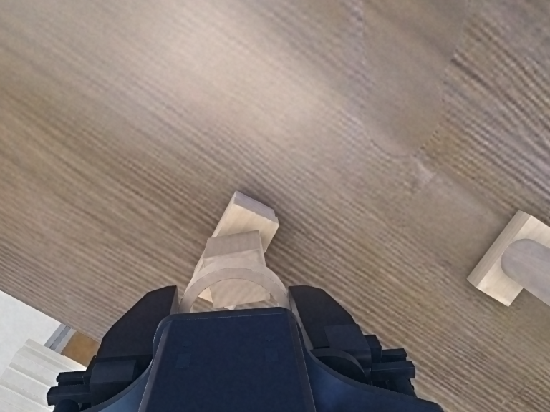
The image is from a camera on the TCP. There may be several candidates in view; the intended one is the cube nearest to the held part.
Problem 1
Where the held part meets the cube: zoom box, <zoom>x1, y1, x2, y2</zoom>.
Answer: <zoom>160, 150, 410, 400</zoom>
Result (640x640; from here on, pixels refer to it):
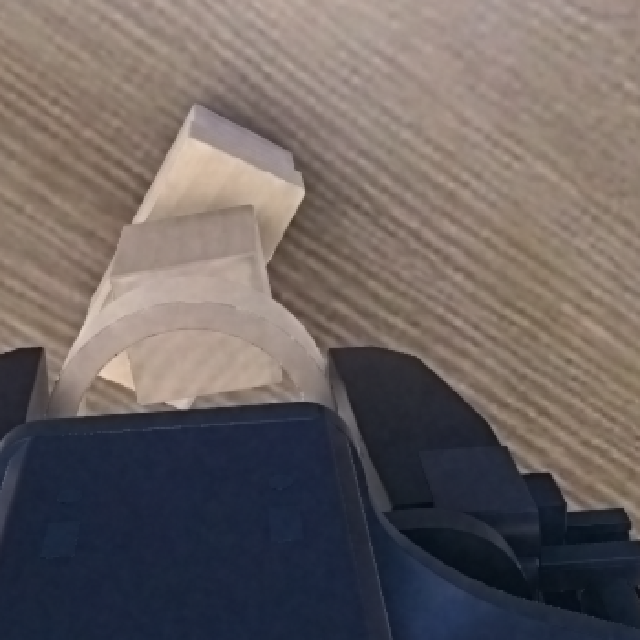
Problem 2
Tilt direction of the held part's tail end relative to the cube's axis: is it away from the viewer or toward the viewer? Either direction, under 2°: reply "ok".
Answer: Toward
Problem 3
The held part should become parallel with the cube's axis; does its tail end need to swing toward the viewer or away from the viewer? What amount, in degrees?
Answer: Away, 8°
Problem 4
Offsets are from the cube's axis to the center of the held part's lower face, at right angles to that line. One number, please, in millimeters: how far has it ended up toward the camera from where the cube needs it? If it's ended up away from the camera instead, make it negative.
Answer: +9.4 mm
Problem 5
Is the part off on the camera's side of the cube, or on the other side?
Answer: the camera's side
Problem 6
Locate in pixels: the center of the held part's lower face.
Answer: (195, 407)
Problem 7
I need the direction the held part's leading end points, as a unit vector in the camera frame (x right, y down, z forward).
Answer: [-0.07, -0.11, 0.99]
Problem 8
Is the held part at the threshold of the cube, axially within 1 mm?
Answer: No
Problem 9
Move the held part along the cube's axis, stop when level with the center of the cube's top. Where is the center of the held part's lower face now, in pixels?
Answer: (201, 287)
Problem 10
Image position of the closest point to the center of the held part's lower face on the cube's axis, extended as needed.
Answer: (189, 462)
